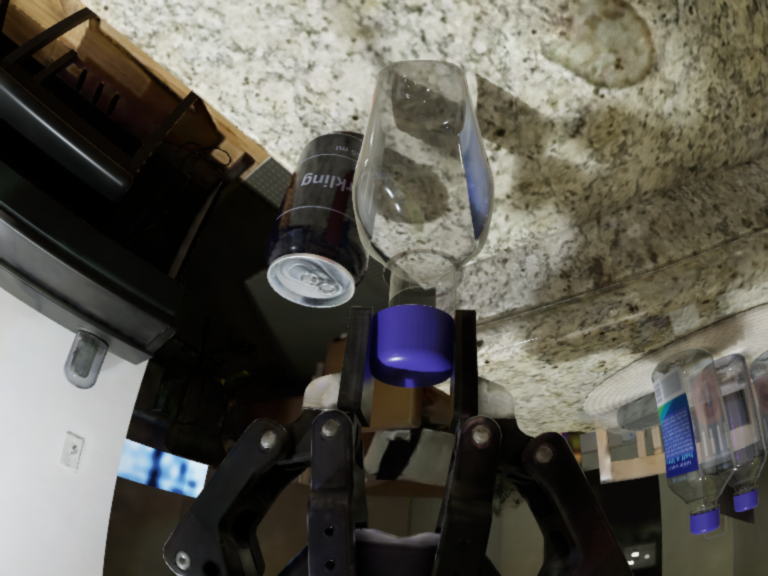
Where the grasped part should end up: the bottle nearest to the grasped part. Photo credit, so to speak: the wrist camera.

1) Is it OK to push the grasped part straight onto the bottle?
Not yet. Shift the grasped part 4 mm to the right and 2 mm toward the viewer. Then slide it straight on.
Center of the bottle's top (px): [423, 307]
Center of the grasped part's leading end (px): [412, 325]
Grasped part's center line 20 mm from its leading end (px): [411, 377]
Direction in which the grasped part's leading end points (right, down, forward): [0.06, -0.84, 0.55]
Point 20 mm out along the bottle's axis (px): [421, 357]
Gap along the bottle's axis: 7 mm
